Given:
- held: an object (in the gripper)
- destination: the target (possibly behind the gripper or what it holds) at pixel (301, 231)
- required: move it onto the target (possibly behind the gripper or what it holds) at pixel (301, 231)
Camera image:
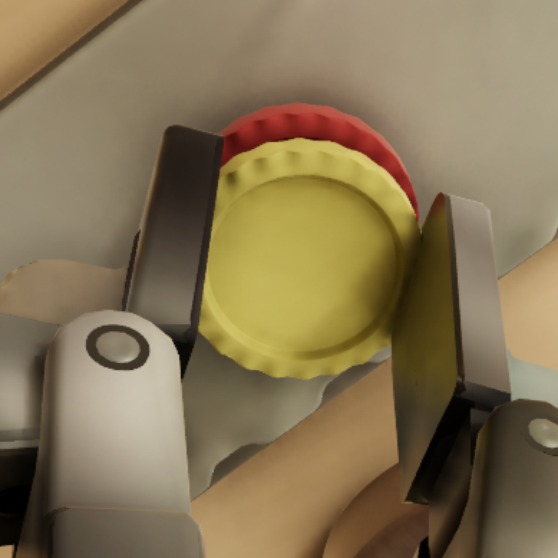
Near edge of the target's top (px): (289, 113)
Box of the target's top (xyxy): [179, 114, 420, 341]
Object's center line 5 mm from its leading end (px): (303, 267)
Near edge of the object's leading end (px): (289, 137)
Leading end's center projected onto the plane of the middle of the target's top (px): (300, 249)
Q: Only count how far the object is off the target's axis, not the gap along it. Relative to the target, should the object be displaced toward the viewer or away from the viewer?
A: Toward the viewer
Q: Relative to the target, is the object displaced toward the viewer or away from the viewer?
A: Away from the viewer
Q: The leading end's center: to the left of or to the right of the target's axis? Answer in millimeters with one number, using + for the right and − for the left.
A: 0
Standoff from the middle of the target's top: 2 mm
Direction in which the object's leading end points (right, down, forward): [-0.17, -0.42, 0.89]
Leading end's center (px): (301, 253)
